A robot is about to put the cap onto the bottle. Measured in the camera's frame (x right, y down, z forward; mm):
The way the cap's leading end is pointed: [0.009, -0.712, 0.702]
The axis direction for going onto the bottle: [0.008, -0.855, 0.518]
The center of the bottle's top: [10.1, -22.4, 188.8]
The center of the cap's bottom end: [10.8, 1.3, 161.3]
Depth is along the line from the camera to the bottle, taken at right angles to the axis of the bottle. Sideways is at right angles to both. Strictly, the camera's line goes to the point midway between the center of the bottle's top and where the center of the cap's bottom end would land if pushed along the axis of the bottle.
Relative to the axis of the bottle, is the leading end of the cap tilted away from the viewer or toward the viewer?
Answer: Away
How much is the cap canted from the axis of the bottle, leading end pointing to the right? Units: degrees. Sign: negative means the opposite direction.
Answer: -1
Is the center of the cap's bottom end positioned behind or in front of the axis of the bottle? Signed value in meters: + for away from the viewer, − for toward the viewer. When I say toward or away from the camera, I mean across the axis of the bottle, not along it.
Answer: -0.011
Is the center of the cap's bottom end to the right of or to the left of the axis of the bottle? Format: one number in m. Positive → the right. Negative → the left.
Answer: 0.002
